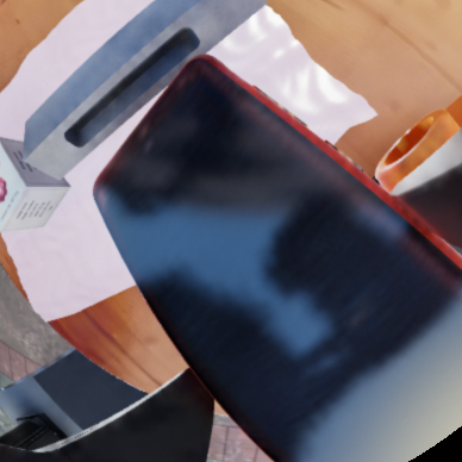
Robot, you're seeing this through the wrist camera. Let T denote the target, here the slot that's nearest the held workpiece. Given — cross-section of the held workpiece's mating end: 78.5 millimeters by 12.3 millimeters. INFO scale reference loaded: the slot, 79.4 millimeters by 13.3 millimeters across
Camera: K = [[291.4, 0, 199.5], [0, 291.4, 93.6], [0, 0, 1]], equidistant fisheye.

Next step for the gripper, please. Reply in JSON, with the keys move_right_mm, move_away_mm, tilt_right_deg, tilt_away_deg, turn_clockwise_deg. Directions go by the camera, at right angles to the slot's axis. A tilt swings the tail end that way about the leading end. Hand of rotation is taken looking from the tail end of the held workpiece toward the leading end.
{"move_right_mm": -0.9, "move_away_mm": -5.5, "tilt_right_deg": -8, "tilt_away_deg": -3, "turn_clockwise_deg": 9}

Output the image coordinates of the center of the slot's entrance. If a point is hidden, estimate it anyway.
(128, 90)

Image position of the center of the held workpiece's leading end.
(145, 125)

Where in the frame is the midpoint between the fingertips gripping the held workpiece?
(295, 318)

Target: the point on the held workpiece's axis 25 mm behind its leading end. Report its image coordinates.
(175, 165)

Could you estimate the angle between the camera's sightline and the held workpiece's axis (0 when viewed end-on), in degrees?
45

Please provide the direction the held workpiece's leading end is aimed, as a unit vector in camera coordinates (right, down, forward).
[-0.54, -0.51, 0.67]

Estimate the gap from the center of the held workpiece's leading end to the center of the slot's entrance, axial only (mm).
20

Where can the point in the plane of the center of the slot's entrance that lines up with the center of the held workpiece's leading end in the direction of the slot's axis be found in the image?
(133, 98)

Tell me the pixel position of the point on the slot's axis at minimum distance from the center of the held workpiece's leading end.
(139, 116)
